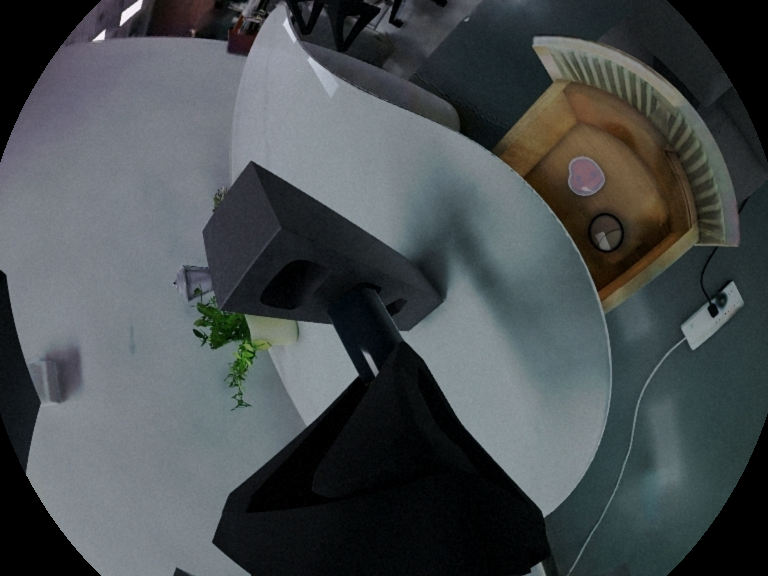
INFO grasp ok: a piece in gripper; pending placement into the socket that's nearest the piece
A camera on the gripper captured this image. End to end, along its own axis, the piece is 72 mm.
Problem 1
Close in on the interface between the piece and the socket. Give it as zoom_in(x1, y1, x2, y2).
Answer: zoom_in(240, 220, 420, 400)
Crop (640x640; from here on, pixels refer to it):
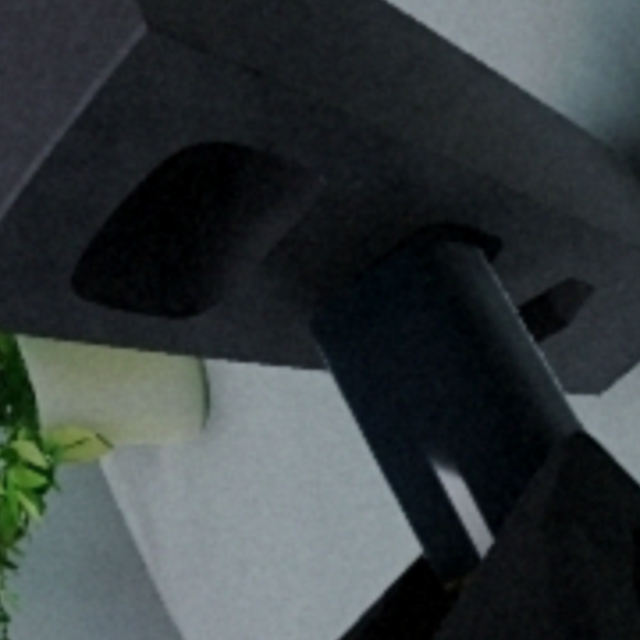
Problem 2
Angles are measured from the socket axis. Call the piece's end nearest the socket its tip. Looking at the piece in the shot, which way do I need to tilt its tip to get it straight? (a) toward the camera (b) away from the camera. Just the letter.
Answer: b
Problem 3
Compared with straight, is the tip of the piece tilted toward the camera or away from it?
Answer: The tip is tilted 7° toward the camera.
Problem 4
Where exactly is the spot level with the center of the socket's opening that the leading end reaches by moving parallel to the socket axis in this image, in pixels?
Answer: (379, 269)
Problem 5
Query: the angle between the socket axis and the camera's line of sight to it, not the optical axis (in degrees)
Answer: 64°
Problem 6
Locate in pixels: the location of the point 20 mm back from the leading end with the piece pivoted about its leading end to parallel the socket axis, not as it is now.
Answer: (471, 416)
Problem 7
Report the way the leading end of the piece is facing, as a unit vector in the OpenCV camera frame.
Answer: [-0.48, -0.81, 0.33]
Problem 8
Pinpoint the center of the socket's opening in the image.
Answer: (409, 288)
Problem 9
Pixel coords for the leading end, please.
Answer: (391, 288)
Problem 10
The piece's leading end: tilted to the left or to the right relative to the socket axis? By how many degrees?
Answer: right, 3°
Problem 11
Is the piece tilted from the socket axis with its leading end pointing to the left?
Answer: no
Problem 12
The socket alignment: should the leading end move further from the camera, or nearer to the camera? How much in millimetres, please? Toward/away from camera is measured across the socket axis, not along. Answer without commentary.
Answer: further, 9 mm
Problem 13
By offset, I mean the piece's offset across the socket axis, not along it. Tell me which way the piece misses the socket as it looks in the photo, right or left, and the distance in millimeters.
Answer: Left, 2 millimeters
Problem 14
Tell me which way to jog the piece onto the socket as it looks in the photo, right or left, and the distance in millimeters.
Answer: Right, 2 millimeters
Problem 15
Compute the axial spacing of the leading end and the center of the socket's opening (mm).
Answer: 3 mm
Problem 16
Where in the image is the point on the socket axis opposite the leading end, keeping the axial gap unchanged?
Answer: (420, 306)
